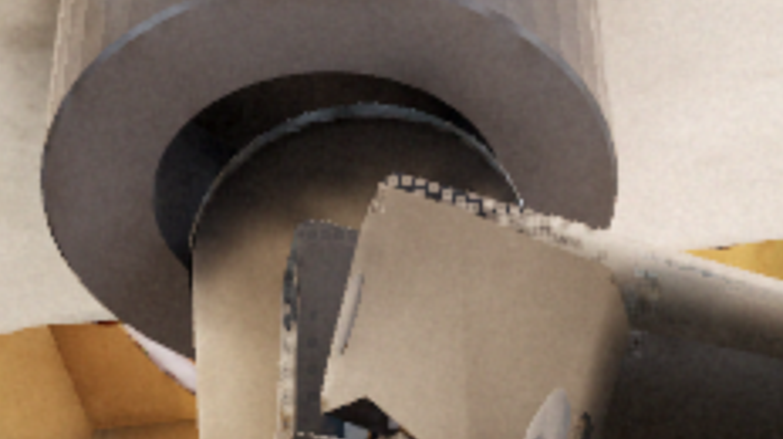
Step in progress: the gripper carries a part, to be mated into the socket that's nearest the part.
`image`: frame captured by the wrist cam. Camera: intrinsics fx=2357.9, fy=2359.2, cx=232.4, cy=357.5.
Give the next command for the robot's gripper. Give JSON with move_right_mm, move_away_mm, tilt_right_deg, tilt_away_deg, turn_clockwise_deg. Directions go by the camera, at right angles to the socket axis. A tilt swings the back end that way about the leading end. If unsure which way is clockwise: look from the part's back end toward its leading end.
{"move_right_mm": -3.0, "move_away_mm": -0.4, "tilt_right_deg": -5, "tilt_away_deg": 18, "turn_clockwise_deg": 0}
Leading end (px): x=358, y=256
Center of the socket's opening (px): x=327, y=201
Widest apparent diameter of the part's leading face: 341 px
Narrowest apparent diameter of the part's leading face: 293 px
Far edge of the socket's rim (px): x=328, y=319
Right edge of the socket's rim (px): x=504, y=201
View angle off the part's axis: 29 degrees
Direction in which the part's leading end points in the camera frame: [-0.04, -0.52, 0.85]
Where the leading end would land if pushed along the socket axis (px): x=357, y=204
